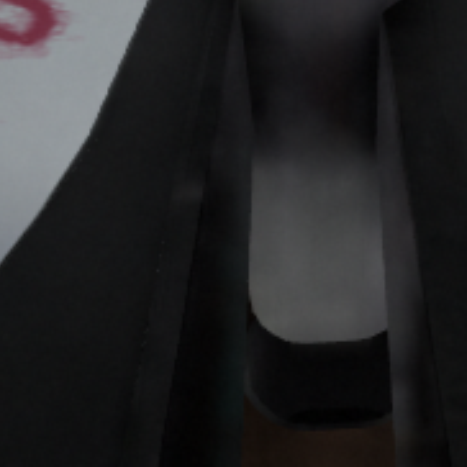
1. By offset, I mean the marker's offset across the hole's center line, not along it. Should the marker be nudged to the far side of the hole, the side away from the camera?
No
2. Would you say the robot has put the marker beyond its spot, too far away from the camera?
Yes
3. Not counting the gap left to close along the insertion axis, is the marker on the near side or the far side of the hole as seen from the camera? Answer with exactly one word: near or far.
far
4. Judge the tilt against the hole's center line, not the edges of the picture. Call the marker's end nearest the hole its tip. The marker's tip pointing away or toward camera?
toward
